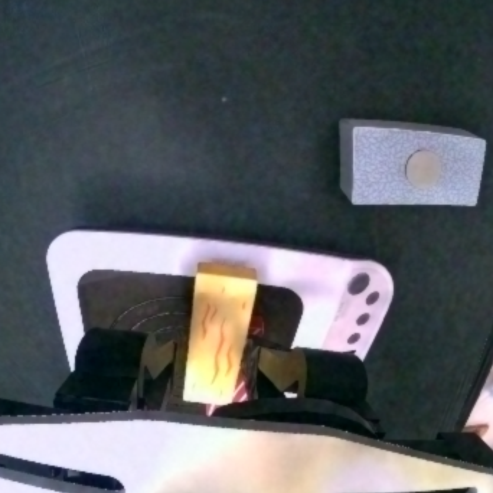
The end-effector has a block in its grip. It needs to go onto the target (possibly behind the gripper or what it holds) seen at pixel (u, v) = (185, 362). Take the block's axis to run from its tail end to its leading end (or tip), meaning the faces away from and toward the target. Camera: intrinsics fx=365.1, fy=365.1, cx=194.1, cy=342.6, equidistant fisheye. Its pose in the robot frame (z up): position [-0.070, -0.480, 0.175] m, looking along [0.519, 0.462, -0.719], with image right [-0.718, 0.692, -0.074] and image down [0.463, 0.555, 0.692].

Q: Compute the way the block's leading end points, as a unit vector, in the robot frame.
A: [0.05, 0.07, -1.00]
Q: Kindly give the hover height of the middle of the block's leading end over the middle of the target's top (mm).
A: 11.8
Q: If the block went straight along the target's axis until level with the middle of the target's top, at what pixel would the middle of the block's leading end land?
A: (217, 318)
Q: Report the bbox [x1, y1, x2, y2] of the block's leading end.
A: [184, 260, 257, 391]
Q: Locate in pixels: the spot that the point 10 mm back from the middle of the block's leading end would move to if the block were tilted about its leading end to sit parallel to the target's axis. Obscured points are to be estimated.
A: (215, 349)
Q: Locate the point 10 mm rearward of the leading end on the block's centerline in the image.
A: (215, 348)
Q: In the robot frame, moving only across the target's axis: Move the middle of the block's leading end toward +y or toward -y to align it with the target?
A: +y
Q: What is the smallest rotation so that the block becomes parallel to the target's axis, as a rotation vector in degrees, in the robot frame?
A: [-4, 3, 0]
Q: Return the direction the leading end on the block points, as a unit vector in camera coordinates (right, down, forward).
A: [0.08, -0.63, 0.77]
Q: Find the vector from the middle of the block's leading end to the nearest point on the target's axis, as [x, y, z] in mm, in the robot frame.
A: [34.9, 12.3, 0.0]
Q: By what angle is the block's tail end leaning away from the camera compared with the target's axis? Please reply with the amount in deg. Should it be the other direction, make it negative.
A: -5
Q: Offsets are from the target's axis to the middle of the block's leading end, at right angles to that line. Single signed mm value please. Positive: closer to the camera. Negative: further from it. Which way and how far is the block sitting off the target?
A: 33.9
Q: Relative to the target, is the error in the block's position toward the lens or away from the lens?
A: Toward the lens
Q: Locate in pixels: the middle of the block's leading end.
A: (216, 334)
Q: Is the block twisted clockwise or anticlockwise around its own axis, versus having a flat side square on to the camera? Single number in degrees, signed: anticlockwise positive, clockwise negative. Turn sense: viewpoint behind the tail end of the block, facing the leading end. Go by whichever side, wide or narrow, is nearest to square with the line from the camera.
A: -4
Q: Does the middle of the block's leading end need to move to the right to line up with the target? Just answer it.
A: No
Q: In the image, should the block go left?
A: Yes
